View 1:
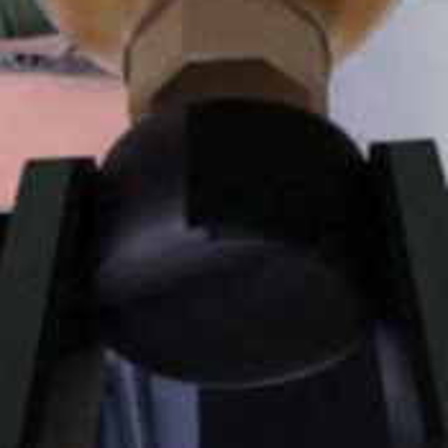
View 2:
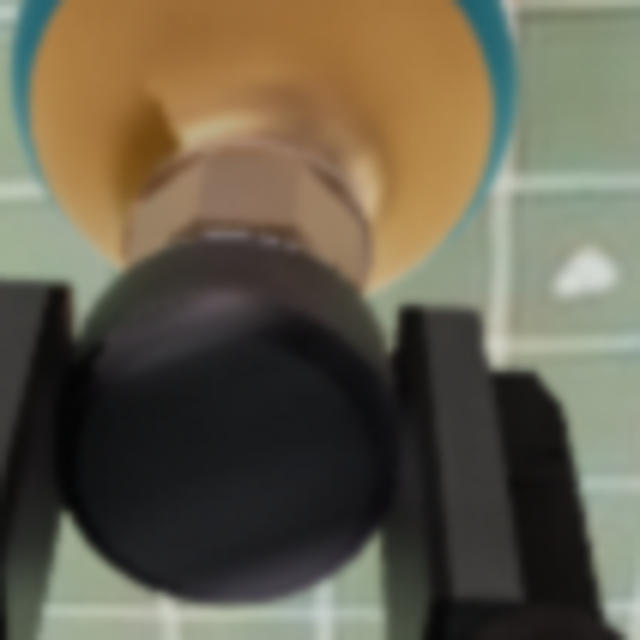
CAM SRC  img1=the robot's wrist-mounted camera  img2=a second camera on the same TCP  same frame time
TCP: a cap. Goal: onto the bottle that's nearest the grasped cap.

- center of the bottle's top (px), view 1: (229, 130)
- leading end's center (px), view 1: (233, 176)
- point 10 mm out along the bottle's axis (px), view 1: (231, 191)
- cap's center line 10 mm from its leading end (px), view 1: (235, 254)
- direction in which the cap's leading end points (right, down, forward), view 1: [-0.04, -0.66, 0.75]
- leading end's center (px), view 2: (233, 374)
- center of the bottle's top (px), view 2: (241, 322)
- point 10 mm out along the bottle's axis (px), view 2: (234, 386)
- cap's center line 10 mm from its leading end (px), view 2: (228, 428)
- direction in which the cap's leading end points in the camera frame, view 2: [0.09, -0.34, 0.94]
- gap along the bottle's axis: 7.9 mm
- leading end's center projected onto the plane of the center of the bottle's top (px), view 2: (238, 324)
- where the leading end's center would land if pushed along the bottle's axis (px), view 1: (231, 128)
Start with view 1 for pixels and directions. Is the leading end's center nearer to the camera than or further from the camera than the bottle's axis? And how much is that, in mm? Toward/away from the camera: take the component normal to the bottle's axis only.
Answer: 0.3 mm nearer
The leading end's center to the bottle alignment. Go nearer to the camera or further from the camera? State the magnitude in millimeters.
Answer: 0.3 mm further
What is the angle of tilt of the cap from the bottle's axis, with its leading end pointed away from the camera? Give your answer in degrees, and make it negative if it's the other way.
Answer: -10
